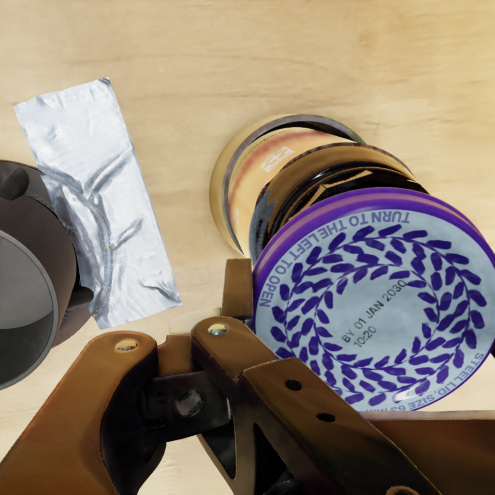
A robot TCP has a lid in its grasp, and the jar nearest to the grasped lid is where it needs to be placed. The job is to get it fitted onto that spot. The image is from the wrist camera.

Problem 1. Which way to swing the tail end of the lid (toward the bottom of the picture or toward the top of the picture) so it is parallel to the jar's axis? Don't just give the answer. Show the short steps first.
Leading end at (370,303)
10 mm back along its center line: (378,324)
If it were straight, that would be at (383,317)
The difference has a component of 6.7 px toward the bottom of the picture
At about 3.71 px/mm, that's 6.7 / 3.71 = 1.8 mm
Its tail end leans asin(1.8 / 10) = 10° that way, so its leading end points toward the top of the picture
Final answer: up
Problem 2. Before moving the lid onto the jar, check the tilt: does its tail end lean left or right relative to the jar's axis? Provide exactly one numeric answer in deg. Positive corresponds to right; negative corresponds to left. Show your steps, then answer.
Leading end at (370,303)
10 mm back along its center line: (378,324)
If it were straight, that would be at (383,317)
The difference has a component of 4.9 px left
At about 3.83 px/mm, that's 4.9 / 3.83 = 1.3 mm
Its tail end leans asin(1.3 / 10) = 7° that way, so its leading end points right
Final answer: -7
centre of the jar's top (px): (370,264)
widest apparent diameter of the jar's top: 181 px
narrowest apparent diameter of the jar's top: 163 px
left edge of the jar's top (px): (280,268)
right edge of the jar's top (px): (457,261)
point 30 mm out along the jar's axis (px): (407,296)
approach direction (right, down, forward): [-0.13, -0.26, 0.96]
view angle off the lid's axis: 33°
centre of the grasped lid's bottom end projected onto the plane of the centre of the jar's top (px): (334,265)
